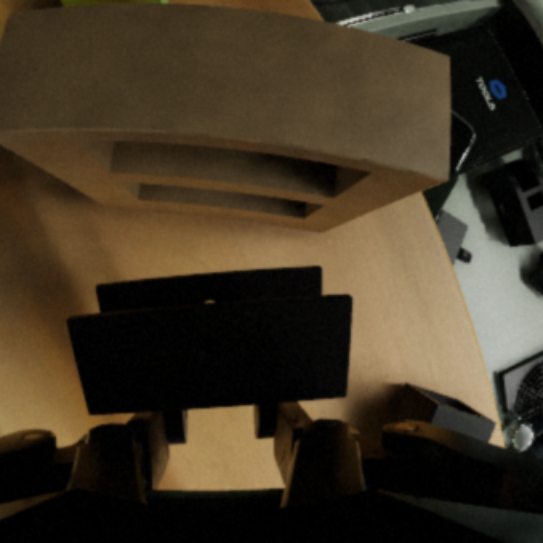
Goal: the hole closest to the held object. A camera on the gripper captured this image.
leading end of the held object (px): (207,287)
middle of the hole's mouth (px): (222,166)
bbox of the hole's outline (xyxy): [73, 139, 372, 198]
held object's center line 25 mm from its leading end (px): (214,364)
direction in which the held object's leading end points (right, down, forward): [-0.08, -0.89, -0.44]
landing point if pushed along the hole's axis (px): (222,164)
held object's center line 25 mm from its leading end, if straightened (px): (197,371)

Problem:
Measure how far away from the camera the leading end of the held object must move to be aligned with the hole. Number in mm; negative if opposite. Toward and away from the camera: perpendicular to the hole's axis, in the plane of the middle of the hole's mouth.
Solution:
2.8

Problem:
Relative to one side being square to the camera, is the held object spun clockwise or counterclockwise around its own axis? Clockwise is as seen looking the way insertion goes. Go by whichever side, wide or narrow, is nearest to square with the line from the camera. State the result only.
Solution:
counterclockwise

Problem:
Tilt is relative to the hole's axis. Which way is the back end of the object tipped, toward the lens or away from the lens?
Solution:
Away from the lens

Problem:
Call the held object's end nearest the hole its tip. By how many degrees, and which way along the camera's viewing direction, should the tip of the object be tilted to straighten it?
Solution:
15° away from the camera

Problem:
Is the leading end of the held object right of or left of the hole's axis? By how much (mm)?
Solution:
left, 0.1 mm
